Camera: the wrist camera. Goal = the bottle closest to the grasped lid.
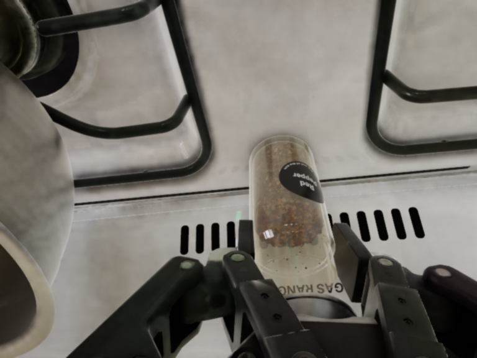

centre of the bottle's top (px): (295, 279)
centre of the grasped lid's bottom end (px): (301, 328)
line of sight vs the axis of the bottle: 58 degrees
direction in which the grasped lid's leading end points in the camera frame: [0.02, -0.52, 0.85]
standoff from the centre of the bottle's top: 22.9 mm
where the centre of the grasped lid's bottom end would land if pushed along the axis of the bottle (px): (295, 279)
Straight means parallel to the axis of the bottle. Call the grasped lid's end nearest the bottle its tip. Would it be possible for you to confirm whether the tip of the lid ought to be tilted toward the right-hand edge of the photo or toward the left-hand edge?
It ought to be tilted toward the right-hand edge.
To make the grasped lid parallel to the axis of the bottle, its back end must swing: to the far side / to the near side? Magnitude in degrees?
far side, 9 degrees
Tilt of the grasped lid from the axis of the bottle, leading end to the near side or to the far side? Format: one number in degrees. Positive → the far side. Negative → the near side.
9
